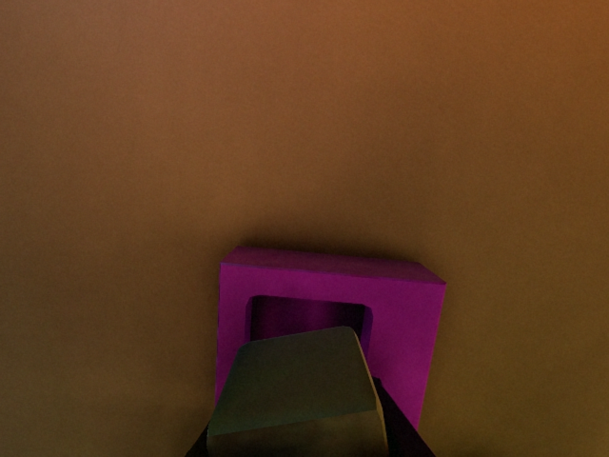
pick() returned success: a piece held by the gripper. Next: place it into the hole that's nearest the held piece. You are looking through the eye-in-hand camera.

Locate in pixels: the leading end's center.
x=305, y=380
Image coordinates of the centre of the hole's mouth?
x=305, y=357
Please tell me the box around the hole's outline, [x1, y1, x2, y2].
[240, 293, 375, 415]
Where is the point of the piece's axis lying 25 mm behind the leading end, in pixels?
x=306, y=452
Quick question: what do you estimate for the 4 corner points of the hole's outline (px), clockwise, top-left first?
x=246, y=293, x=375, y=305, x=358, y=415, x=240, y=404
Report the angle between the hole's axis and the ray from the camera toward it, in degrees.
37°
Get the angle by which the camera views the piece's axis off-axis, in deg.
40°
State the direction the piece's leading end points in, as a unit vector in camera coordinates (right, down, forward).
[0.00, -0.17, 0.98]
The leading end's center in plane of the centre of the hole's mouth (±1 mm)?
No
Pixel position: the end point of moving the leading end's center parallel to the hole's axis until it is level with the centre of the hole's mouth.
x=305, y=373
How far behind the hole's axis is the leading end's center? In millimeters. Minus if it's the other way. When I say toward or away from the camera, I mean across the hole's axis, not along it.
6.6
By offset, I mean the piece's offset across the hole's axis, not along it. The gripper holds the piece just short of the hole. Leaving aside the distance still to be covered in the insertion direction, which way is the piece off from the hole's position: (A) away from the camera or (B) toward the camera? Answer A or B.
A
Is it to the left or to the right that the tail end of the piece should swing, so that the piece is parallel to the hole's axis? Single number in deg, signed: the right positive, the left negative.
-1
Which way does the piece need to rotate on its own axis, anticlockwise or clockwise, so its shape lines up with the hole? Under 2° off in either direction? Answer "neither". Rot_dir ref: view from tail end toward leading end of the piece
Clockwise
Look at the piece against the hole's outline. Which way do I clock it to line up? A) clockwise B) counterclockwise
A
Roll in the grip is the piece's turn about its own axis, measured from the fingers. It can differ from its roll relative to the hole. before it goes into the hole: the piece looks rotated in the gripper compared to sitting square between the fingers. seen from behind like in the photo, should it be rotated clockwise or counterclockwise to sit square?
clockwise
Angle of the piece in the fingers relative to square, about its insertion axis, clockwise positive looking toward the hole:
-9°
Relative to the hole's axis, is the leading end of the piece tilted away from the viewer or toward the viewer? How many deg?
0°
